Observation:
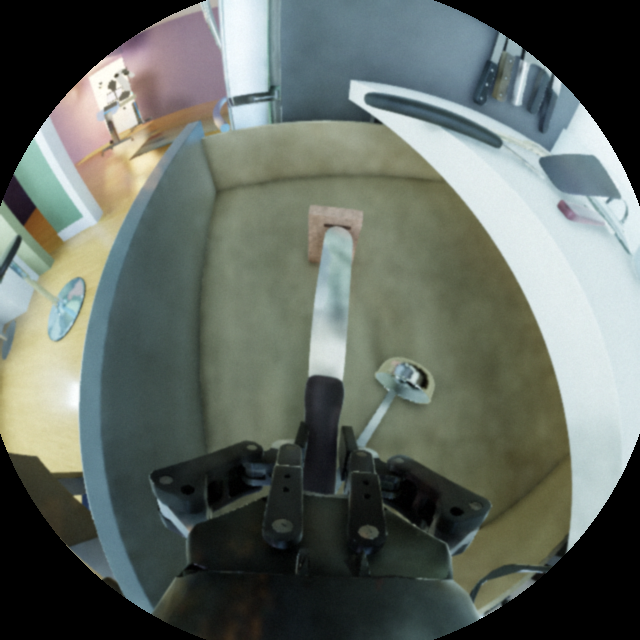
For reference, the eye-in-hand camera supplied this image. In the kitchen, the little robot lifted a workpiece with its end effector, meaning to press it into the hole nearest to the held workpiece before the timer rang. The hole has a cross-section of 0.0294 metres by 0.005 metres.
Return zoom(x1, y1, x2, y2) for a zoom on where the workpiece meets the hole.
zoom(280, 190, 390, 300)
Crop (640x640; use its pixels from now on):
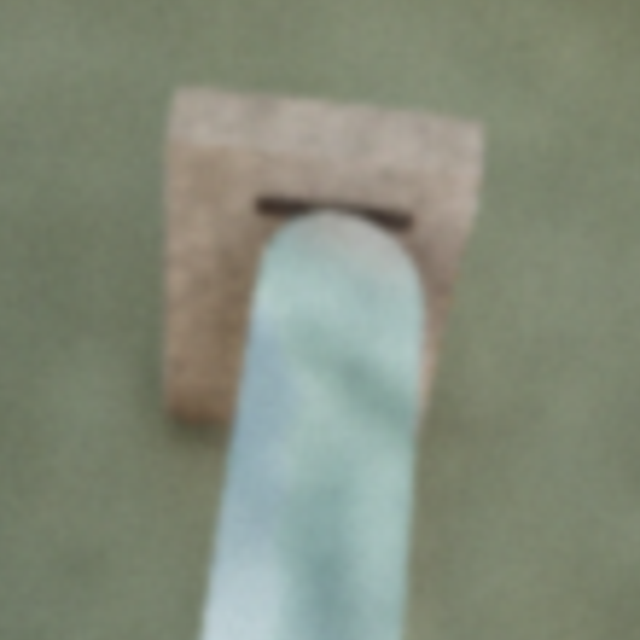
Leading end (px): (349, 215)
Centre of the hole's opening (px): (335, 214)
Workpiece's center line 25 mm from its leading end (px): (339, 315)
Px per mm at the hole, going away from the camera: 4.1
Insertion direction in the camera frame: [0.10, -0.90, 0.42]
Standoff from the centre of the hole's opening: 0.29 cm
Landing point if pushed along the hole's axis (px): (349, 205)
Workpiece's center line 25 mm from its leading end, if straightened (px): (342, 315)

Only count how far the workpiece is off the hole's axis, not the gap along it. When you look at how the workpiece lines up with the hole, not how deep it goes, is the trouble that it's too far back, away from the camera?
No

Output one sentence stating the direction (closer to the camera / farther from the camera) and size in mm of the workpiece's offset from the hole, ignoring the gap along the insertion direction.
The workpiece is 2.6 mm closer to the camera.

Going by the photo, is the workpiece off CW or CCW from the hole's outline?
It's off 10° CW.

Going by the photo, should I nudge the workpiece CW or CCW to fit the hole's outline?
Nudge it 10° CCW.

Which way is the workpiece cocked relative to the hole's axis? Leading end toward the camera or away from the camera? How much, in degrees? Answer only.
0°

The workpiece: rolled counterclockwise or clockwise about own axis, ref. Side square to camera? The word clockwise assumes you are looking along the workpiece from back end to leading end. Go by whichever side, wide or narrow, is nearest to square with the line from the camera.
Clockwise
